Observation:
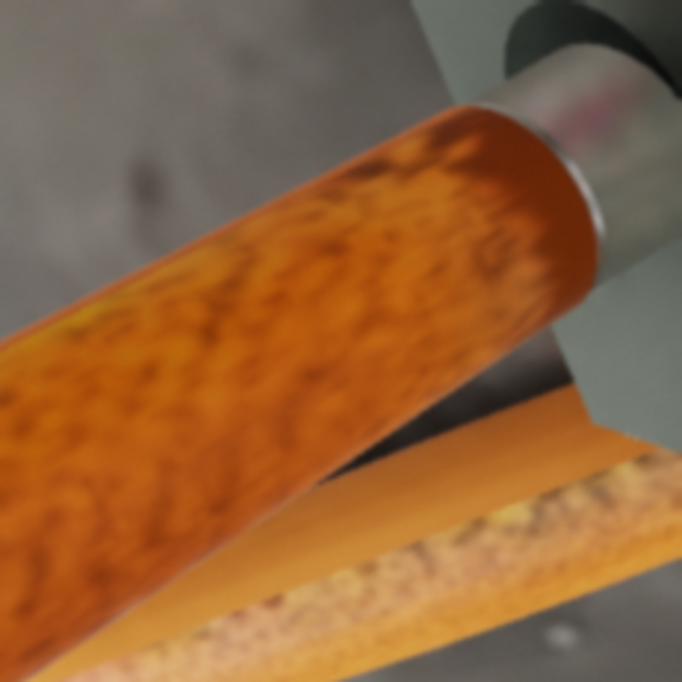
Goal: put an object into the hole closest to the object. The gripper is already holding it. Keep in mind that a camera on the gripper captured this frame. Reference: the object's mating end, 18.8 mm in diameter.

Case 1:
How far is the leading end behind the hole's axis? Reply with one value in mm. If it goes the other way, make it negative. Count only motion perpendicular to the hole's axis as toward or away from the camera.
-13.2
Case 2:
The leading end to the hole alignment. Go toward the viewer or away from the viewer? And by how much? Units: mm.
Away, 13.2 mm
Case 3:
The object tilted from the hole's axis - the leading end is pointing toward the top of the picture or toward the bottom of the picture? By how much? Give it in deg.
0 deg
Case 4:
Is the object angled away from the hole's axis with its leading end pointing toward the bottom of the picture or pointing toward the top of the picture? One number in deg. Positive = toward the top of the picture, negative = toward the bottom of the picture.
0
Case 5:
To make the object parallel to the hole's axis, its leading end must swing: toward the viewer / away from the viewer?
Toward
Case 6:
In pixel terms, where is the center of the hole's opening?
(598, 123)
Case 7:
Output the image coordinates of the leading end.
(632, 135)
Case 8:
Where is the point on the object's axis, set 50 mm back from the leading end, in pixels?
(77, 464)
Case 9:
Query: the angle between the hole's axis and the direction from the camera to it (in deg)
62 deg
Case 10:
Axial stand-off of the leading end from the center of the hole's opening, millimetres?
5.4 mm
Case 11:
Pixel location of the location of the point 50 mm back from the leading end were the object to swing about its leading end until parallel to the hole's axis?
(72, 470)
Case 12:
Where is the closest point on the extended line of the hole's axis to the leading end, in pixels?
(541, 158)
